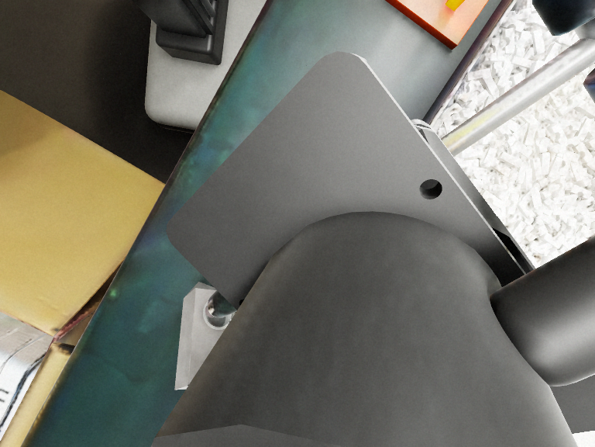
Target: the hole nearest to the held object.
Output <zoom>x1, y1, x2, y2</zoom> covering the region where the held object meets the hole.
<zoom>160, 270, 260, 370</zoom>
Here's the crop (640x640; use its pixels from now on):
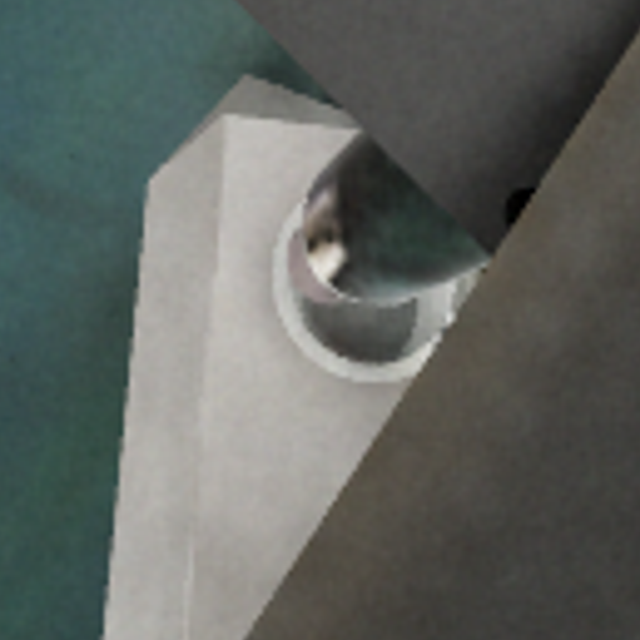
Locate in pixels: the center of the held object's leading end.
x=319, y=265
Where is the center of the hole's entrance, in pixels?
x=374, y=275
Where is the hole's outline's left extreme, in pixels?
x=290, y=258
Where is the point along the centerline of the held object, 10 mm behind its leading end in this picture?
x=369, y=231
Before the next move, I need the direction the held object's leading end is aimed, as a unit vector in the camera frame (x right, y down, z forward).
[-0.71, 0.53, 0.47]
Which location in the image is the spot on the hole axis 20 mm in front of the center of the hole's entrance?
x=446, y=228
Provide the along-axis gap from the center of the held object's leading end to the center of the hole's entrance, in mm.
3.1 mm
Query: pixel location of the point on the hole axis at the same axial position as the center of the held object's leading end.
x=384, y=268
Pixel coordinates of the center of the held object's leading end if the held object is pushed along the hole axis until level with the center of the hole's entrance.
x=309, y=272
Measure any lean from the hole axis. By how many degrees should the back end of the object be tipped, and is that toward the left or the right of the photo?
10°, toward the left.
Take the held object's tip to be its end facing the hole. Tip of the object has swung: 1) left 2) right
1
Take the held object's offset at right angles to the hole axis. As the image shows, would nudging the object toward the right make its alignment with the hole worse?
No
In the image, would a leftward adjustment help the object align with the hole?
No
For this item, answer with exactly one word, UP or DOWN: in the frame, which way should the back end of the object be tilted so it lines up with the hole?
DOWN
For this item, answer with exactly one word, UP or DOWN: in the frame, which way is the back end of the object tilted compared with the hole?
UP
